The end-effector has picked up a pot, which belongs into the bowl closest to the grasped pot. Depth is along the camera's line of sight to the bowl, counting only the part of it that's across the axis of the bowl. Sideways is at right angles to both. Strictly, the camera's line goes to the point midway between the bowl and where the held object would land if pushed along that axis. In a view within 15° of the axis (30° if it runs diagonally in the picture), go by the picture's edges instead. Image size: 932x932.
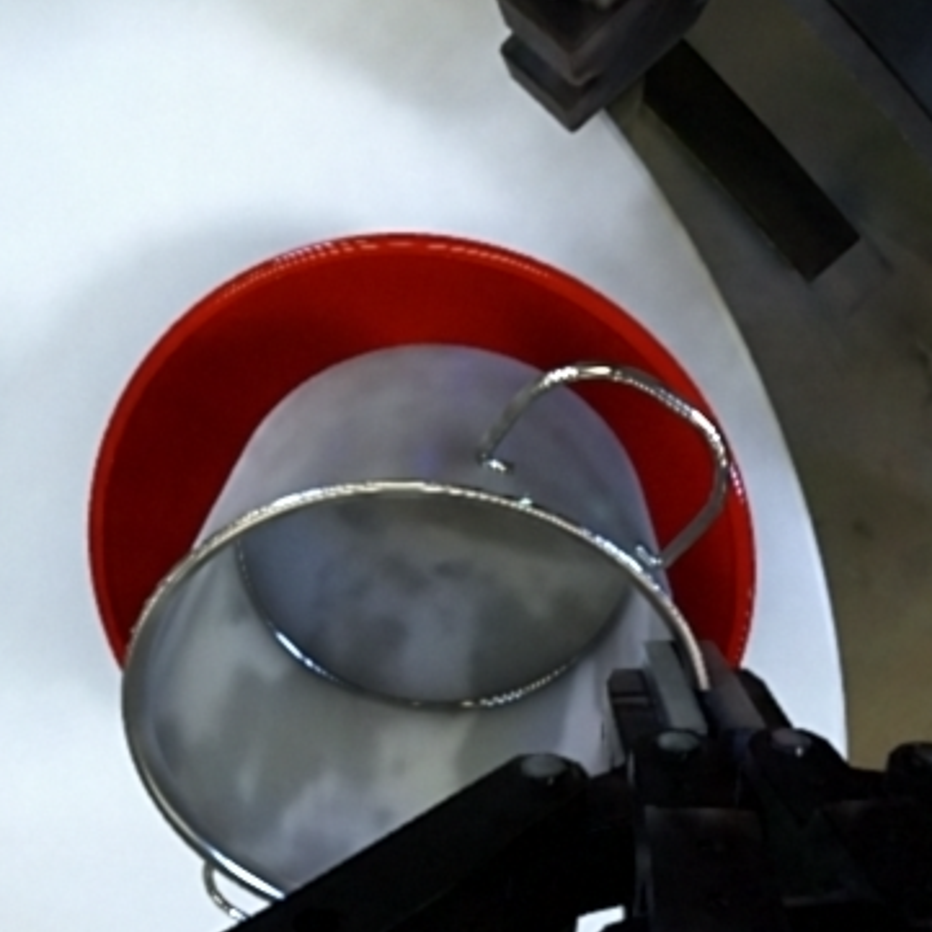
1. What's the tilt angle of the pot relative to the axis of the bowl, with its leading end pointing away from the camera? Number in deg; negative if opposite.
-6
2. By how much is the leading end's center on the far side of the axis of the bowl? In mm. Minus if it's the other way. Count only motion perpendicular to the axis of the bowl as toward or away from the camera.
-18
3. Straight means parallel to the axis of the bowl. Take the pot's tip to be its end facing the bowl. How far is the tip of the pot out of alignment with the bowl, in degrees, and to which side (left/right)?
9 degrees, left
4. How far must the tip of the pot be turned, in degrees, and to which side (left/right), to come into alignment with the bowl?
9 degrees, right
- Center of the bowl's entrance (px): (402, 592)
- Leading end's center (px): (435, 543)
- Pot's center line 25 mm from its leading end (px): (428, 607)
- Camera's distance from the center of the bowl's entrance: 22.6 cm
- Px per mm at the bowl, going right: 4.3
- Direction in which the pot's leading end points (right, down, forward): [0.01, -0.52, 0.86]
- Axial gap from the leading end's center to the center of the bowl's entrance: 10 mm
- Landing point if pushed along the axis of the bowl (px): (442, 528)
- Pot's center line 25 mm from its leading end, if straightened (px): (415, 587)
